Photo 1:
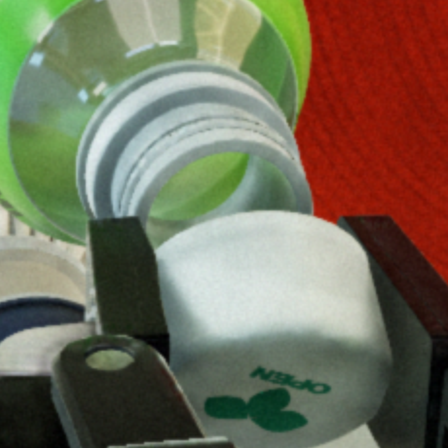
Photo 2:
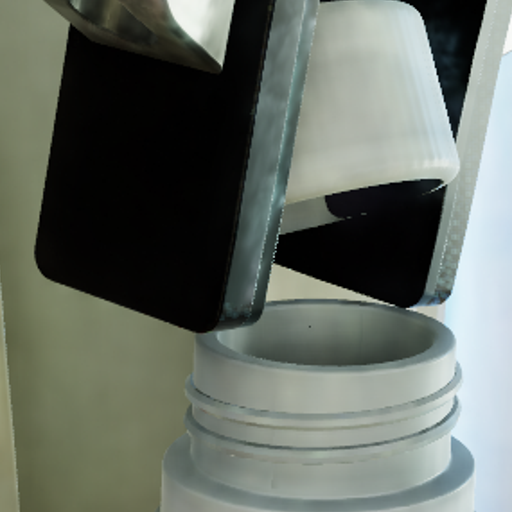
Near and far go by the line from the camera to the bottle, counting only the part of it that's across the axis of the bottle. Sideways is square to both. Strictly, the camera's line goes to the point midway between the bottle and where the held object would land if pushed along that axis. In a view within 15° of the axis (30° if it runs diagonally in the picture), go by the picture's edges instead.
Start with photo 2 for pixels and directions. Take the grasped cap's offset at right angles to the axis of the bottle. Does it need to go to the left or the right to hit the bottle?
right
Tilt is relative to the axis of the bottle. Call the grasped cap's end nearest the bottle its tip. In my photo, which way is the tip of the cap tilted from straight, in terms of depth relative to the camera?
Toward the camera
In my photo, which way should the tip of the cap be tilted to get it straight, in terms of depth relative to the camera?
Away from the camera
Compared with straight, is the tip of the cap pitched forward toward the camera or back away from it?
The tip is pitched forward toward the camera.
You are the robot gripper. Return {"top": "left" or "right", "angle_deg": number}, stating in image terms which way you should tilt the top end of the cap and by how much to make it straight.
{"top": "right", "angle_deg": 15}
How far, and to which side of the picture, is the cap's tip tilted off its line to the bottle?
15° to the right
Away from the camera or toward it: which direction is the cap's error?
Away from the camera.
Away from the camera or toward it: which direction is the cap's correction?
Toward the camera.
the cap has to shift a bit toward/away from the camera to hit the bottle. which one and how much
toward, 1.0 mm
